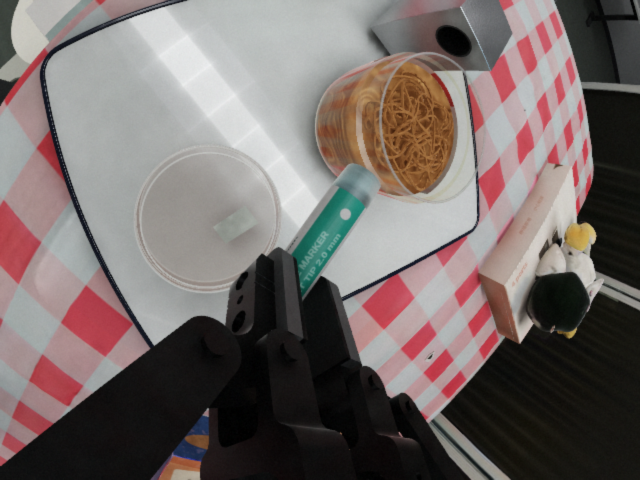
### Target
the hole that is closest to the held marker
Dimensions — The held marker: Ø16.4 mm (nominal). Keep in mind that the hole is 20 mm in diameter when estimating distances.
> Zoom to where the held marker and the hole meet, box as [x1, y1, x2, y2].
[230, 0, 600, 370]
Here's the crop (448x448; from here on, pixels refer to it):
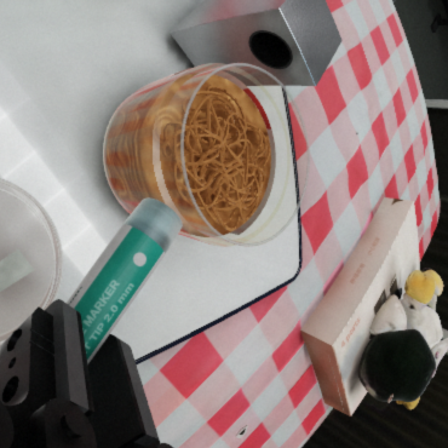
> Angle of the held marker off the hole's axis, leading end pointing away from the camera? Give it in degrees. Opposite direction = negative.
+4
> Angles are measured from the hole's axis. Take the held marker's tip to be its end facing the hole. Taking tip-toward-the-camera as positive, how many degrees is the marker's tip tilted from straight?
-4 degrees
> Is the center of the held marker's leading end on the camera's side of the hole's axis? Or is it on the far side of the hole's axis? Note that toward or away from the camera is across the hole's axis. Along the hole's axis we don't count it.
Camera's side
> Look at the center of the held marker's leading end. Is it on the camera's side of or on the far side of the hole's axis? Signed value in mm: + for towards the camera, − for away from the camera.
+12.8
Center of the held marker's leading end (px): (164, 211)
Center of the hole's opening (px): (270, 50)
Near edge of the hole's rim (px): (279, 38)
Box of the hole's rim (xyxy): [250, 32, 290, 67]
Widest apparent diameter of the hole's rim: 44 px
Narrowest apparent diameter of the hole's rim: 28 px
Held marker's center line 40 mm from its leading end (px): (90, 314)
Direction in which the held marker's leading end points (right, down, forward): [0.58, -0.81, 0.07]
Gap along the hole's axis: 100.5 mm
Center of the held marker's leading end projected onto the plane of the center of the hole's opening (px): (289, 40)
